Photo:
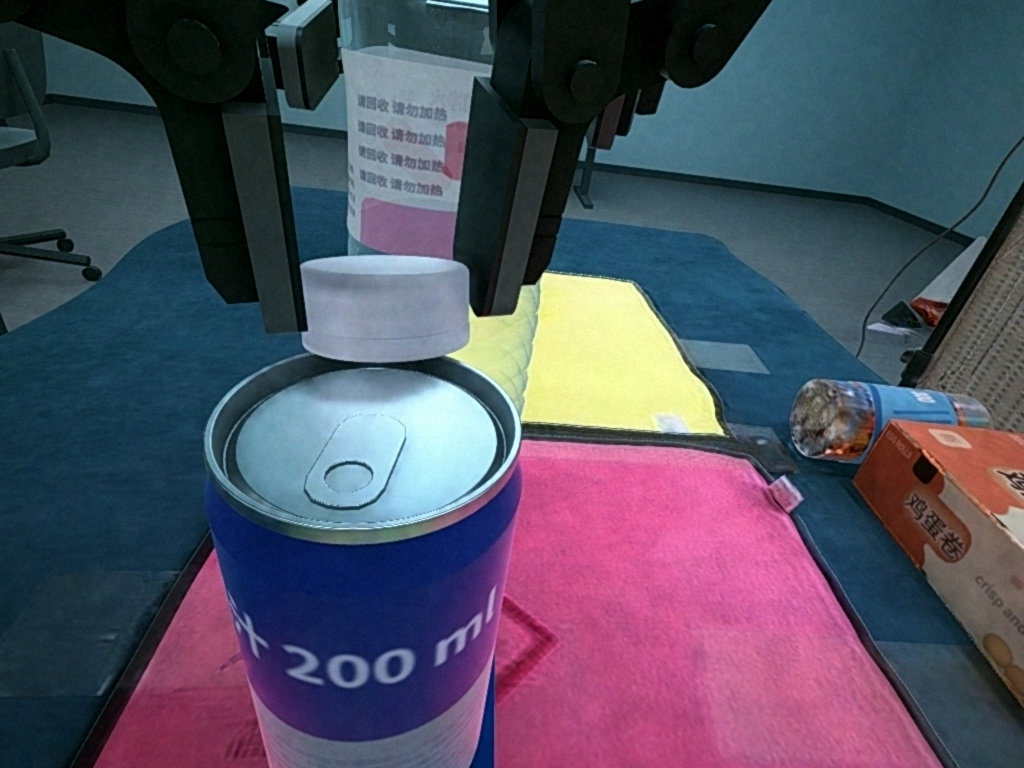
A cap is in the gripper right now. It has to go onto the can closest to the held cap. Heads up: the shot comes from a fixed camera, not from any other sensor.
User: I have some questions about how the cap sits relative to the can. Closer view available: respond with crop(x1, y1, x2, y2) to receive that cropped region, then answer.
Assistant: crop(40, 190, 560, 710)
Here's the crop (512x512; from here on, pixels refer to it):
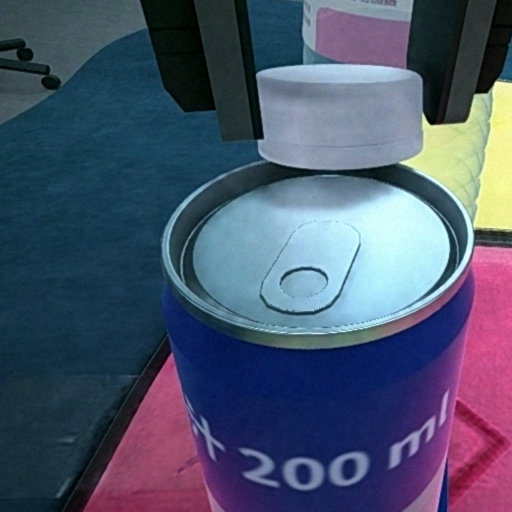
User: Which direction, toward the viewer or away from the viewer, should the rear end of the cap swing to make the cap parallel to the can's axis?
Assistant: toward
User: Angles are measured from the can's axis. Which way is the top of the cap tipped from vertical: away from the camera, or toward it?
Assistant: away
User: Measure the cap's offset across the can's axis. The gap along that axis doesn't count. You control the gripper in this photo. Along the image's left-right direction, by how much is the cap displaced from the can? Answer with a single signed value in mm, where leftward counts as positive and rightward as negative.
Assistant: -2.9 mm
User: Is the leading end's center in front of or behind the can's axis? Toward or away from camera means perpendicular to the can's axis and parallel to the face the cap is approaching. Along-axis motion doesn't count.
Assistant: behind
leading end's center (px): [343, 146]
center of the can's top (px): [328, 233]
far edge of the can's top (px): [329, 171]
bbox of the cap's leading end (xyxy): [259, 129, 422, 170]
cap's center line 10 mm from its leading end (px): [341, 97]
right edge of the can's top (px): [450, 231]
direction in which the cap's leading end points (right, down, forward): [-0.03, 0.94, 0.33]
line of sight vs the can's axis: 53 deg
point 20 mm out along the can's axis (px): [326, 130]
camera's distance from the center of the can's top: 9.6 cm
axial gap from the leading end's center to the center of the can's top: 0.0057 m
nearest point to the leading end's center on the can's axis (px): [328, 207]
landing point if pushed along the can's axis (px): [343, 170]
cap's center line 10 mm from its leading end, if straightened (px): [343, 101]
